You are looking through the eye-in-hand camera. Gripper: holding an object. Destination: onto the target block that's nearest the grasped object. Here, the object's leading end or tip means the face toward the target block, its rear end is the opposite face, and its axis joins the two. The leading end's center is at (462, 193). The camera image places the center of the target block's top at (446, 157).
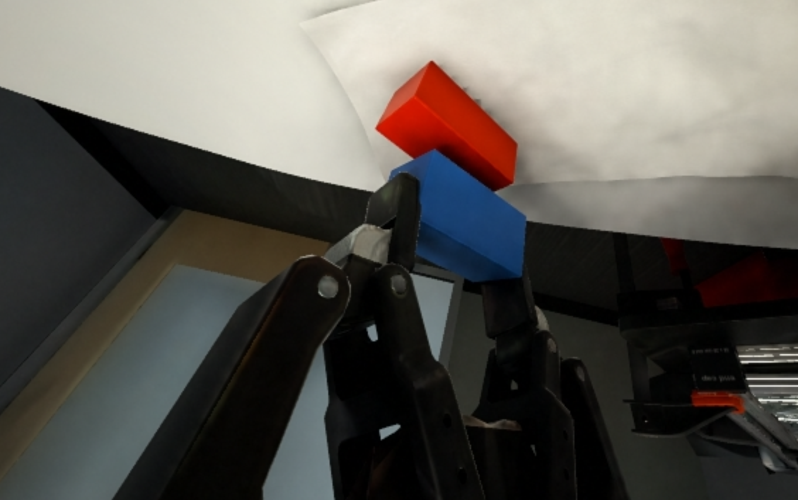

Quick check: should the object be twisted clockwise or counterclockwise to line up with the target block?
counterclockwise
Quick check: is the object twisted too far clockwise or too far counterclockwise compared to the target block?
clockwise
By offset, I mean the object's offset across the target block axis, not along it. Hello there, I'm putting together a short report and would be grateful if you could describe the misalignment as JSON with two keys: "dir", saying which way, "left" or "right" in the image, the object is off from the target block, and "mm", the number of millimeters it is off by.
{"dir": "right", "mm": 10.7}
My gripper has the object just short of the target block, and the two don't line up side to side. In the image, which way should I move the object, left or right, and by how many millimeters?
Left, 10.7 mm
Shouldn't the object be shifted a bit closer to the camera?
Yes
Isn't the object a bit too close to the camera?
No
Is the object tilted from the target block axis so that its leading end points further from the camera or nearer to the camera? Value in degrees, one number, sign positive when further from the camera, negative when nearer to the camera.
-7.2
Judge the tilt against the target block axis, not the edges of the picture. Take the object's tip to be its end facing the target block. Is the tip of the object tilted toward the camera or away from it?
toward
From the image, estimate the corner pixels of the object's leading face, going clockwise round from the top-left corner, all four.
(391, 169), (434, 147), (527, 215), (482, 226)
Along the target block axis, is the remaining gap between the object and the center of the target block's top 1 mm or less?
no
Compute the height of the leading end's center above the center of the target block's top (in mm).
8.1
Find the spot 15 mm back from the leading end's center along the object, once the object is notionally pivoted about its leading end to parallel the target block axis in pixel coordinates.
(455, 222)
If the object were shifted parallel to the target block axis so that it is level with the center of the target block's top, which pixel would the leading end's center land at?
(465, 179)
